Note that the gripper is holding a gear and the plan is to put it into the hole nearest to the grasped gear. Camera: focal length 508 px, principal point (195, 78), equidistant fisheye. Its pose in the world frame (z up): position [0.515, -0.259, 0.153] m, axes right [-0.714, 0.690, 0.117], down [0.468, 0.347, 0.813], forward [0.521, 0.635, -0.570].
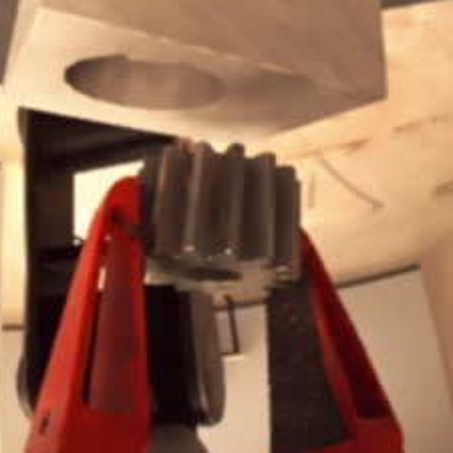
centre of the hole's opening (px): (144, 86)
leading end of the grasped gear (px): (219, 180)
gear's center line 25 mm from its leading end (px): (210, 274)
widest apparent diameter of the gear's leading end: 163 px
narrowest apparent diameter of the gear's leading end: 70 px
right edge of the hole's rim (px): (227, 92)
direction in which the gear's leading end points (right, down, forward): [0.10, -0.80, 0.59]
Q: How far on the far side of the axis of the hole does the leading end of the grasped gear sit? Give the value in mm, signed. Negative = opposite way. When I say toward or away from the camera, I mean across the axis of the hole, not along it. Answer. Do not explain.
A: 4.7
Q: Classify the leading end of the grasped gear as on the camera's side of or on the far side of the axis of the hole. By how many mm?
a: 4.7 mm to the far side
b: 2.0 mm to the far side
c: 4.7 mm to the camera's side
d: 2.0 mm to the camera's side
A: a
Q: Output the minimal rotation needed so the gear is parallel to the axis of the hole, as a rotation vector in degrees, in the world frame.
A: [-13, 10, 4]
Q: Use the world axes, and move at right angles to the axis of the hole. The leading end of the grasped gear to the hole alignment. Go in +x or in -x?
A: +x
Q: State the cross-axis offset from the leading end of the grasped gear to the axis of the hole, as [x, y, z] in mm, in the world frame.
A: [10.8, -18.5, -2.2]
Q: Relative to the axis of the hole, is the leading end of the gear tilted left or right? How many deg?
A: right, 3°
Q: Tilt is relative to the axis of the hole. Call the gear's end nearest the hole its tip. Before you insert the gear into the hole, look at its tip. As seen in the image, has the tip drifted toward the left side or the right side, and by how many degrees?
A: The right side, 3 degrees
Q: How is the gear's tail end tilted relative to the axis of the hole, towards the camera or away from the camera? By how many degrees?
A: towards, 17°
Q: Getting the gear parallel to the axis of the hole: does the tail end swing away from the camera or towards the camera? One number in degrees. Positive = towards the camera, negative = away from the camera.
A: -17
